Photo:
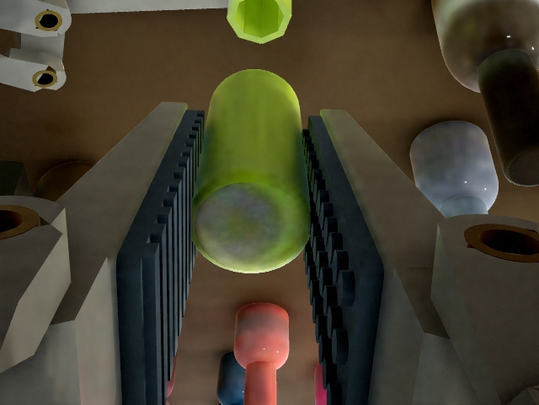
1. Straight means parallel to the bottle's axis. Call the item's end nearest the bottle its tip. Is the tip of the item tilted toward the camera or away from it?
away
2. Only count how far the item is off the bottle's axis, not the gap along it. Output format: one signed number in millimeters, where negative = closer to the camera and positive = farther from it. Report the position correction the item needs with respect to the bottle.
-6
